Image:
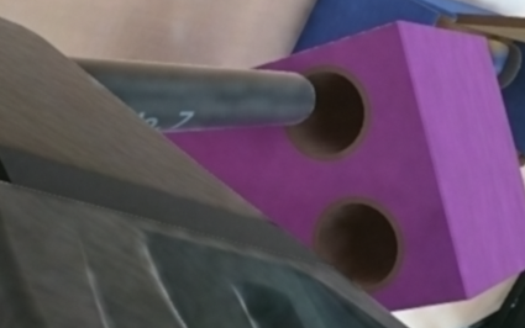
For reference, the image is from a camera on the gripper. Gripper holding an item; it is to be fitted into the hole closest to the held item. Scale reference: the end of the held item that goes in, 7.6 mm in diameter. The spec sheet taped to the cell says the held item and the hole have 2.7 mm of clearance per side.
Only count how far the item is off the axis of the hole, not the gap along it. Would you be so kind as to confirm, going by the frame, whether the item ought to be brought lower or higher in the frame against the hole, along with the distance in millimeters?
Lower, 2.2 mm
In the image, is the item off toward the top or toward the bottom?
Top
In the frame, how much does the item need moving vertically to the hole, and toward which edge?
2.2 mm, toward the bottom edge
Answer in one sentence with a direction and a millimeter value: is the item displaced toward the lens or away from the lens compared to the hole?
It is displaced 3.5 mm toward the lens.
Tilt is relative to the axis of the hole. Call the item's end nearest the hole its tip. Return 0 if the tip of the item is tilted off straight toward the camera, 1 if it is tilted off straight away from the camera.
1
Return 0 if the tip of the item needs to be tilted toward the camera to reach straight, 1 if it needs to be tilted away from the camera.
0
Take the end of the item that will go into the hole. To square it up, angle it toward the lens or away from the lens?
Toward the lens
